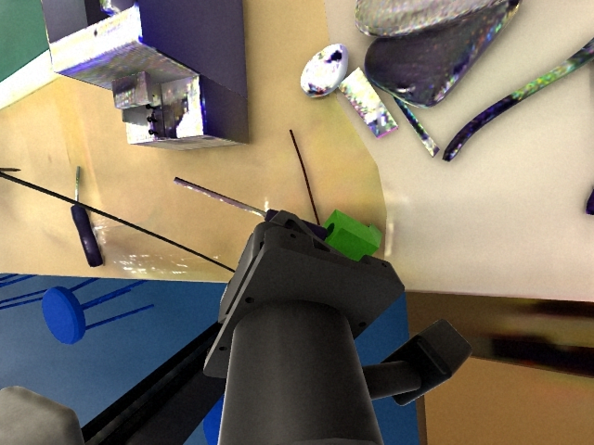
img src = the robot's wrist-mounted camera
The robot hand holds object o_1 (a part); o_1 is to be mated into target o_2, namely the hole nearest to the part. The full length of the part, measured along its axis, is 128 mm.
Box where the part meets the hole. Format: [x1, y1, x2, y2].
[270, 210, 370, 310]
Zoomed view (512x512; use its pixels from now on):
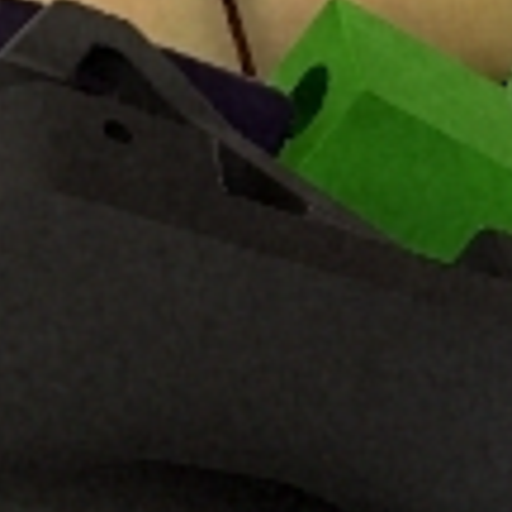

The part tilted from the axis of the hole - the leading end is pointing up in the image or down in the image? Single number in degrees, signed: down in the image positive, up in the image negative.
-7

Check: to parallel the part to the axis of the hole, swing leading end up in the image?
No

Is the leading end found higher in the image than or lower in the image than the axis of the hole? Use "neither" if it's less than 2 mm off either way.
Lower

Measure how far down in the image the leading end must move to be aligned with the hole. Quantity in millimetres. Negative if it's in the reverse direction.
-6.1
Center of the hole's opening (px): (305, 100)
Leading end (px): (283, 129)
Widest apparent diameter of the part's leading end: 68 px
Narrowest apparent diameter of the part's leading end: 27 px
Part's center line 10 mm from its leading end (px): (232, 110)
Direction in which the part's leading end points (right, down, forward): [0.91, 0.33, 0.27]
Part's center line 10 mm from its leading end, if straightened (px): (235, 103)
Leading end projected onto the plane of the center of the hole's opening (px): (291, 133)
